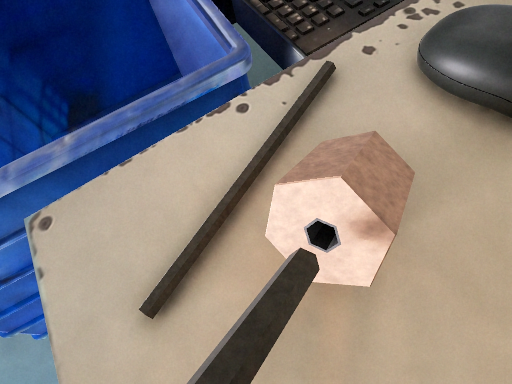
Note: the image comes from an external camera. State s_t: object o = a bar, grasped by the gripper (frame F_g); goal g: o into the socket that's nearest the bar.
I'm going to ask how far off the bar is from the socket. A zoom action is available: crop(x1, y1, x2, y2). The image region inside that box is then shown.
crop(220, 190, 370, 340)
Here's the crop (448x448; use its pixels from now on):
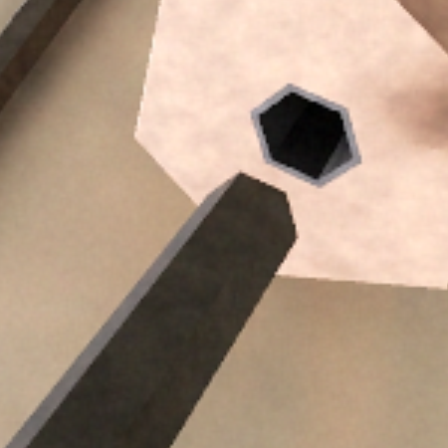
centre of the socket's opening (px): [304, 136]
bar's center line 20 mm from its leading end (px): [168, 334]
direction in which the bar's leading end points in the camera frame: [0.49, -0.35, 0.80]
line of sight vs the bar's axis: 40 degrees
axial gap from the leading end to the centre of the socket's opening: 15 mm
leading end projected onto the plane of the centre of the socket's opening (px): [302, 136]
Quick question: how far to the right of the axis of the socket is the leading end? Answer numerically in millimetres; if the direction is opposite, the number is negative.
0
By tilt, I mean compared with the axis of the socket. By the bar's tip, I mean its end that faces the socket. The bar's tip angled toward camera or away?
away
